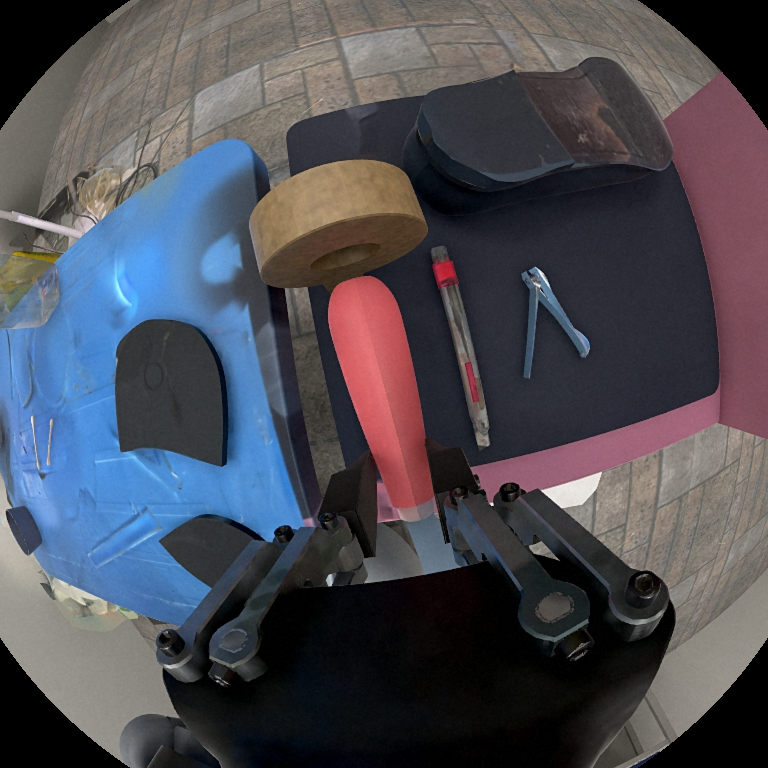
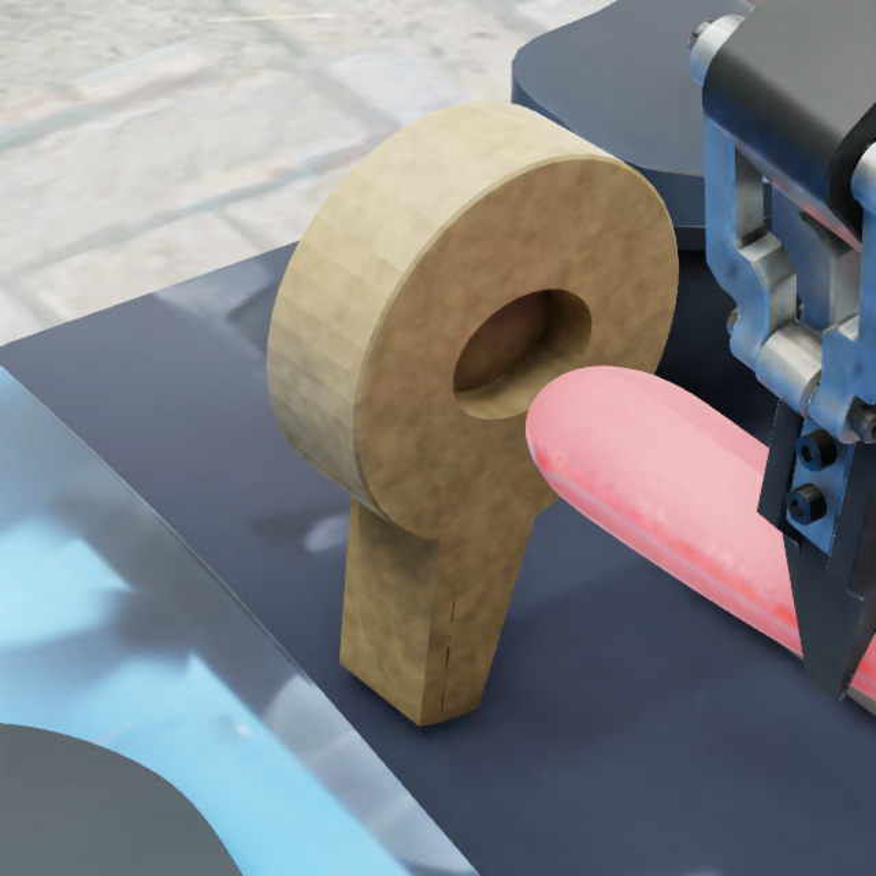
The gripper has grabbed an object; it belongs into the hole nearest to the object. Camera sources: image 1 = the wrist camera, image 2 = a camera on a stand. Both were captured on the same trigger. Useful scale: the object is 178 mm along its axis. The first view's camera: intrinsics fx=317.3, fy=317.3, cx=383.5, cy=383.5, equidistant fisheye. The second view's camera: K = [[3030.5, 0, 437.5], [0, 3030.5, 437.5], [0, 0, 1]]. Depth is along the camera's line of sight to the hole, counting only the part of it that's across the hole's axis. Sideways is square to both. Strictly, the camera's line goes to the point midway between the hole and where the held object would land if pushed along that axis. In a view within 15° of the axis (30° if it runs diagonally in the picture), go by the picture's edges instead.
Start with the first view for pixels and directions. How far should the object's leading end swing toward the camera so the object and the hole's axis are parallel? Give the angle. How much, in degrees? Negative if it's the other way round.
2

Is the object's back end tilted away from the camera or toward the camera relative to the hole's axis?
Toward

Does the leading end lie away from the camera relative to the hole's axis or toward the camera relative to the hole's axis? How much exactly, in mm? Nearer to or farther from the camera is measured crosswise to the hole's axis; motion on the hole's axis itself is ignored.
5 mm away

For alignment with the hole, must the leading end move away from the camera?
No

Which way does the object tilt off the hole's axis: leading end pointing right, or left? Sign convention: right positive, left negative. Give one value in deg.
1
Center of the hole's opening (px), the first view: (345, 256)
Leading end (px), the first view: (353, 281)
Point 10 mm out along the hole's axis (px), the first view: (352, 277)
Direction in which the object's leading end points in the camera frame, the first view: [-0.28, -0.96, -0.06]
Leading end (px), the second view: (562, 404)
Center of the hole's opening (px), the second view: (523, 354)
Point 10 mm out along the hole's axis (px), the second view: (561, 379)
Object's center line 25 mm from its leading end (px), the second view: (661, 465)
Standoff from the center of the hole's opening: 10 mm
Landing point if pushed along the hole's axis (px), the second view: (522, 377)
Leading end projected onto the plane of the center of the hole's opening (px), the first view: (347, 259)

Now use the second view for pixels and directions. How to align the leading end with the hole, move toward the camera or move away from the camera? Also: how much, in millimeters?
3 mm toward

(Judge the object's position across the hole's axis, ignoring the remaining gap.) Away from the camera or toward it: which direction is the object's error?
Away from the camera.
